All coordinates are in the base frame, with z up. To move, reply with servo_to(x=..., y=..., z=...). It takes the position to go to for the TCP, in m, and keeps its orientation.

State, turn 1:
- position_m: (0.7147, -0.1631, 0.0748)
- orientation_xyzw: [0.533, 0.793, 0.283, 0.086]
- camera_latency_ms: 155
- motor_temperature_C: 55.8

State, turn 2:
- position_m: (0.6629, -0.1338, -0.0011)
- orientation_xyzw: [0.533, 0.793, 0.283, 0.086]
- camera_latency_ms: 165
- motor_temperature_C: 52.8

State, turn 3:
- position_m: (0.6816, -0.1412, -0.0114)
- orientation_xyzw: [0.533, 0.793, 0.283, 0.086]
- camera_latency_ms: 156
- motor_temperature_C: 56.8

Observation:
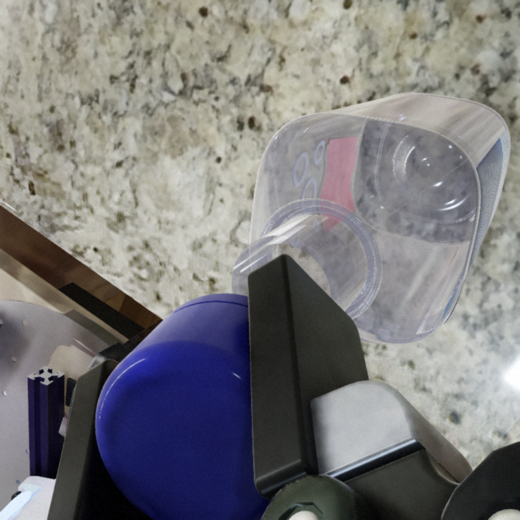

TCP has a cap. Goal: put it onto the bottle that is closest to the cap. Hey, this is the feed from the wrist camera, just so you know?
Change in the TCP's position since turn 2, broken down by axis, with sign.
(0.0187, -0.0074, -0.0103)
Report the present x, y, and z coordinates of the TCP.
(0.6816, -0.1412, -0.0114)
